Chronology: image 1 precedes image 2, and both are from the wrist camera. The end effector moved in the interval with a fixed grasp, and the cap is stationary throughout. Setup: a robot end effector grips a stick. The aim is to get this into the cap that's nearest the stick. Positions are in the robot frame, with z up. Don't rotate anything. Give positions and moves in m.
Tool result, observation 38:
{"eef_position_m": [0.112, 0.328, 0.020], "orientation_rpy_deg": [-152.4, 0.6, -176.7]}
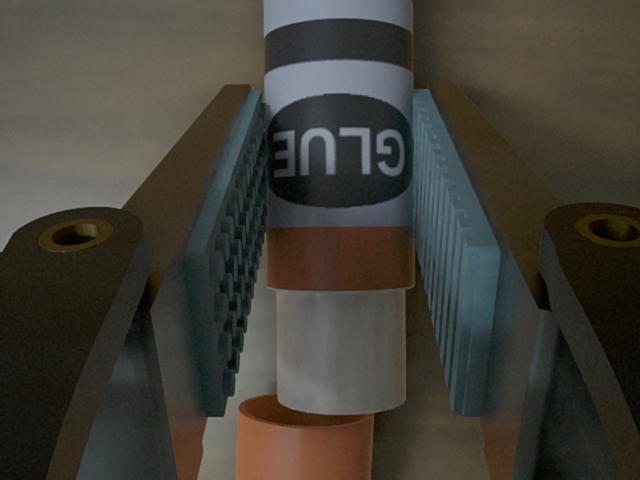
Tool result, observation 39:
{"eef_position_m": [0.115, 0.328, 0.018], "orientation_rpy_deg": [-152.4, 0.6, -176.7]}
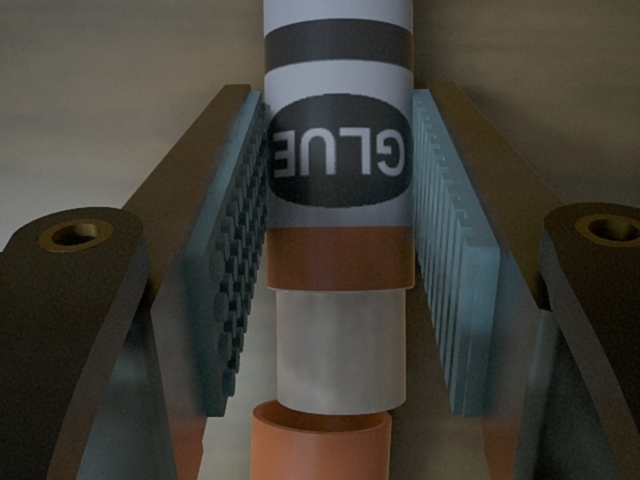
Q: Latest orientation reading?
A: [-152.4, 0.6, -176.7]

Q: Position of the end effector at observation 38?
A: [0.112, 0.328, 0.020]
